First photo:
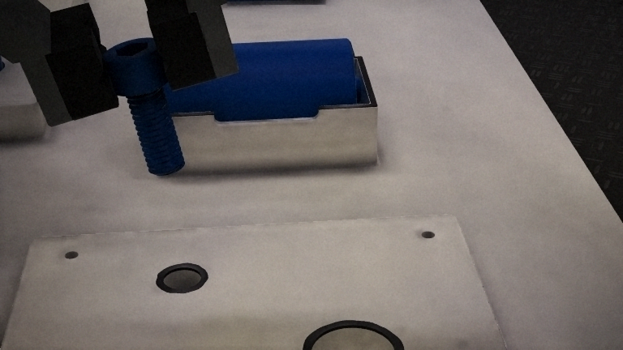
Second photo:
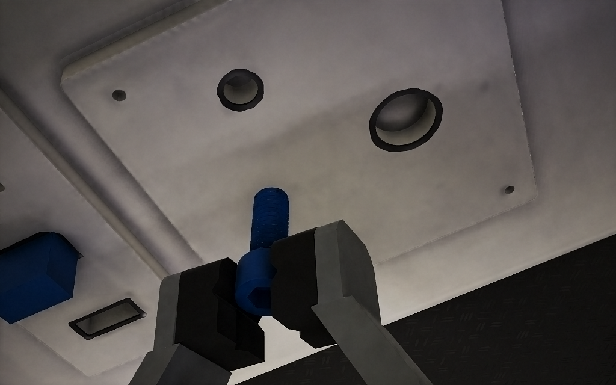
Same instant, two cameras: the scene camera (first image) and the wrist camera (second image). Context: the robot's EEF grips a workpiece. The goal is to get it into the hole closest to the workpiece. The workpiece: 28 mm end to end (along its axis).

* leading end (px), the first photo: (167, 167)
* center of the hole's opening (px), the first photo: (182, 278)
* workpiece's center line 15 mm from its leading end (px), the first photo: (148, 105)
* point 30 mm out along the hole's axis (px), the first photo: (172, 168)
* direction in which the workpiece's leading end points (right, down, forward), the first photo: [0.20, 0.87, 0.46]
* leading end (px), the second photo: (271, 200)
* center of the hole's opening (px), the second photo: (240, 90)
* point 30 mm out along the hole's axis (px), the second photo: (254, 159)
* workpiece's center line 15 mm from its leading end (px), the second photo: (268, 248)
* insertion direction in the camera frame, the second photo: [-0.18, -0.65, 0.74]
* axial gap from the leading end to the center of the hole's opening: 35.0 mm
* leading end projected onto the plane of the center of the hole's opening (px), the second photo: (253, 116)
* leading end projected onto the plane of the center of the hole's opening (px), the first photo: (179, 299)

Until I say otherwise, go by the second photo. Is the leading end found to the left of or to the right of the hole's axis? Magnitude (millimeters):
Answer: 2.0 mm right

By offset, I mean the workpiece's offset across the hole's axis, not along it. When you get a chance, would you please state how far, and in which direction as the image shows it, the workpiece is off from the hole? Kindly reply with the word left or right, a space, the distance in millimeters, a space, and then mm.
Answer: right 2.0 mm

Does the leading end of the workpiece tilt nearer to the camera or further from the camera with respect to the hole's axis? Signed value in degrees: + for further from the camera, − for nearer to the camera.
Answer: -1

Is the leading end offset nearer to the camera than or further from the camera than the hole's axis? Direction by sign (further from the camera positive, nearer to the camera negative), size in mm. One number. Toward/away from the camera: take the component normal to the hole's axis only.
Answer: 8.6

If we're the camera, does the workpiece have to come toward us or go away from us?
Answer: toward us
